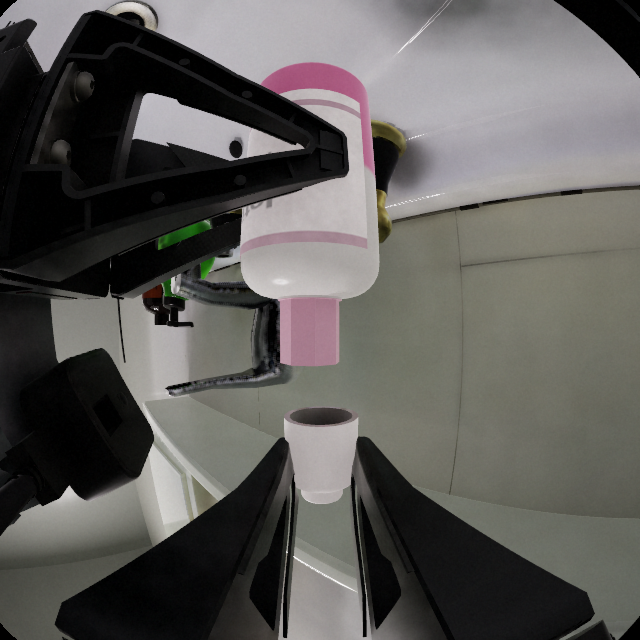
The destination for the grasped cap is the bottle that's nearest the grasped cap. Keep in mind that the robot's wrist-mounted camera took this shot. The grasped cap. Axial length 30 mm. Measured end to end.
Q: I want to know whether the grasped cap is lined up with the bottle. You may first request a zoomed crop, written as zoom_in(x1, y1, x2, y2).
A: zoom_in(230, 320, 470, 560)
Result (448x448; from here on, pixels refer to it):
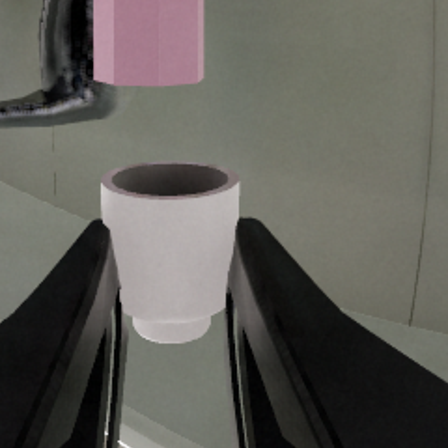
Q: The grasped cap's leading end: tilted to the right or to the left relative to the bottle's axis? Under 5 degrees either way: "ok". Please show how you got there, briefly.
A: Leading end at (169,178)
20 mm back along its center line: (171,282)
If it were straight, that would be at (170,281)
The difference has a component of 0.8 px to the right
At about 5.6 px/mm, that's 0.8 / 5.6 = 0.1 mm
Its back end leans asin(0.1 / 20) = 0° that way
=> ok
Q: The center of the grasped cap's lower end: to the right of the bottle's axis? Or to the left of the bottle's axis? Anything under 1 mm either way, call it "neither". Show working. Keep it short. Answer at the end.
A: Leading end at (169,178), bottle at (150,79)
Gap along the axis ≈ 17.1 mm
Pushed straight on, it lands at (169,79)
Its miss has a component of 19.5 px to the right
Scale that way ≈ 6.0 px/mm
Offset = 19.5 / 6.0 = 3.2 mm
=> right
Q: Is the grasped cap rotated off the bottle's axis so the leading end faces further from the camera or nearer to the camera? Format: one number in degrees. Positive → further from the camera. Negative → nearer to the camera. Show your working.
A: Leading end at (169,178)
20 mm back along its center line: (171,282)
If it were straight, that would be at (170,281)
The difference has a component of 0.6 px nearer to the camera
At about 2.47 px/mm, that's 0.6 / 2.47 = 0.2 mm
Its back end leans asin(0.2 / 20) = 1° that way, so its leading end points further from the camera
=> +1
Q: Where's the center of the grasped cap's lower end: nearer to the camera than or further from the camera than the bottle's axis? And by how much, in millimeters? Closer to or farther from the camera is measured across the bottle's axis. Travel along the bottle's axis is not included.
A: Unclear from this view: probably between 7.0 mm nearer and 4.0 mm further. A closer look or another angle would help.
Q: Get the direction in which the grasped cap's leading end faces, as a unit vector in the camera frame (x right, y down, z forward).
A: [-0.01, -1.00, 0.03]
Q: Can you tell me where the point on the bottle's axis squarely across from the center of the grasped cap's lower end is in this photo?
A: (150,177)
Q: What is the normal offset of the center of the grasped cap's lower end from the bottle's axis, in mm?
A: 3.3 mm
